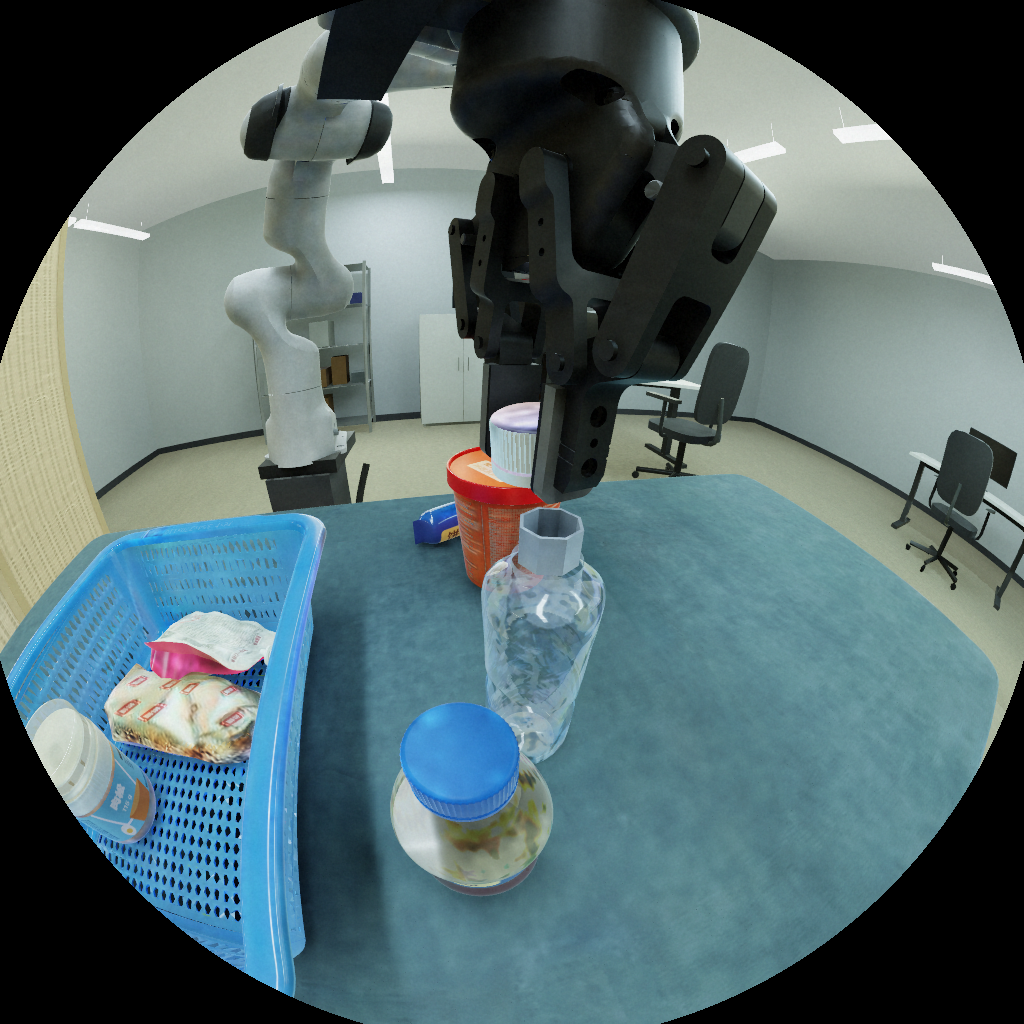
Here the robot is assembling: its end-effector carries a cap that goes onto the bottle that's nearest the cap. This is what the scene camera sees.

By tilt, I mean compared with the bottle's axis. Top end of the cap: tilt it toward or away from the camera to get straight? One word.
away
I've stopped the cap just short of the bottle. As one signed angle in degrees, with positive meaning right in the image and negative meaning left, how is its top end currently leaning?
-4°
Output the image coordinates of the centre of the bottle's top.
(551, 522)
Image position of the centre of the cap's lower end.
(535, 465)
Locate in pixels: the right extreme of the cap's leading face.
(579, 467)
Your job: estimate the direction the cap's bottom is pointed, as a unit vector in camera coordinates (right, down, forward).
[0.05, 0.81, 0.58]
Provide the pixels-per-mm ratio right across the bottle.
2.5
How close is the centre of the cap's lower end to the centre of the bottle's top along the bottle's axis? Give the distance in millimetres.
23.1 mm
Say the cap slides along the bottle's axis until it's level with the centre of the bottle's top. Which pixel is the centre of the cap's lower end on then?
(531, 520)
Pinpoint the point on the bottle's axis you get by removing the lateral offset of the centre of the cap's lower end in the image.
(556, 467)
